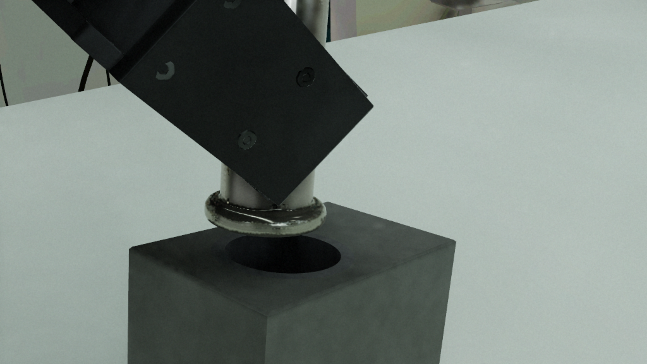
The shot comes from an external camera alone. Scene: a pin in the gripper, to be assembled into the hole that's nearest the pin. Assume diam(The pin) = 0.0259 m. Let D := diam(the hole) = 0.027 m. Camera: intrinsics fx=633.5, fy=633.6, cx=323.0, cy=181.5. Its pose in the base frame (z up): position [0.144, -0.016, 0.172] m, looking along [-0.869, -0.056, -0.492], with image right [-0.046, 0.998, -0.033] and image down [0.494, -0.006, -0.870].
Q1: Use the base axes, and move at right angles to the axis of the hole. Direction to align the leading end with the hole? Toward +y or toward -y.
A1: +y
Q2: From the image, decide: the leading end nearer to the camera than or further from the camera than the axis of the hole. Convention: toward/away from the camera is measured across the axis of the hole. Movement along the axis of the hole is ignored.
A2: Nearer
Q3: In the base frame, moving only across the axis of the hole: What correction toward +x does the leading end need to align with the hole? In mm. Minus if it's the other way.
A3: -9.2
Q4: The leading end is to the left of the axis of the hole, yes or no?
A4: Yes
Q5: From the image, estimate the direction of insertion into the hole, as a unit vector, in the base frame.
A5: [0.28, -0.10, -0.95]
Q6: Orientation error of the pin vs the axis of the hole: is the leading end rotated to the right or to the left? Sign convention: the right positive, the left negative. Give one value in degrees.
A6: 0
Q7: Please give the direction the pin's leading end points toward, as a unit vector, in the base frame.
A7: [0.28, -0.10, -0.95]
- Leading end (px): (265, 220)
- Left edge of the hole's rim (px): (224, 247)
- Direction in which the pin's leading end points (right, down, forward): [-0.08, 0.97, 0.23]
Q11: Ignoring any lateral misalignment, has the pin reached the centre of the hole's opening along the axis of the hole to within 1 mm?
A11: No
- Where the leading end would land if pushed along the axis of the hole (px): (262, 264)
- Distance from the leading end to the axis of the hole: 10.3 mm
